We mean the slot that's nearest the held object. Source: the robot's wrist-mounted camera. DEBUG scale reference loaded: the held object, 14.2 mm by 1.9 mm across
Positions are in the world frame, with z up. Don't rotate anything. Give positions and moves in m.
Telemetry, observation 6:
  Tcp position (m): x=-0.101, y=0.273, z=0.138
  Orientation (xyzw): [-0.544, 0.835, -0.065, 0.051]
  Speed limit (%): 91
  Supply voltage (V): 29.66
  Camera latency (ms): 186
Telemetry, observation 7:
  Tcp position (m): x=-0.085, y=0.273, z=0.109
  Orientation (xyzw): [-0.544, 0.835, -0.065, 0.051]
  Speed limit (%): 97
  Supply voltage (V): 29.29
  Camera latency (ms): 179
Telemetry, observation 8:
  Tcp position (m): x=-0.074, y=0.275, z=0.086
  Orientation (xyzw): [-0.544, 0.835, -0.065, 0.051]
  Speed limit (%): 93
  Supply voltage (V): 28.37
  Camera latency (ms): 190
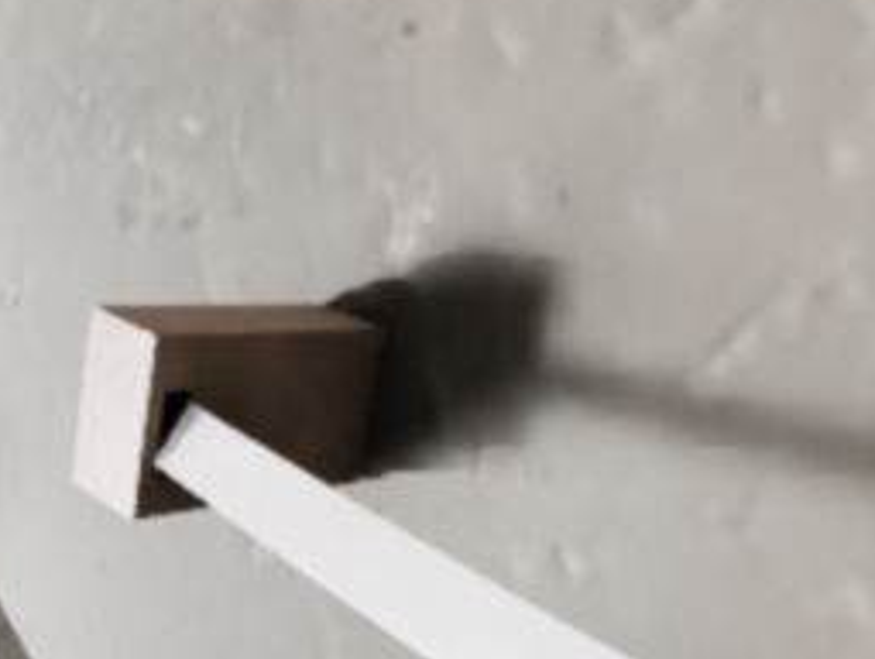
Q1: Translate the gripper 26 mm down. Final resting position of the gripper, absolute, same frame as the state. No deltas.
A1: x=-0.074, y=0.275, z=0.060
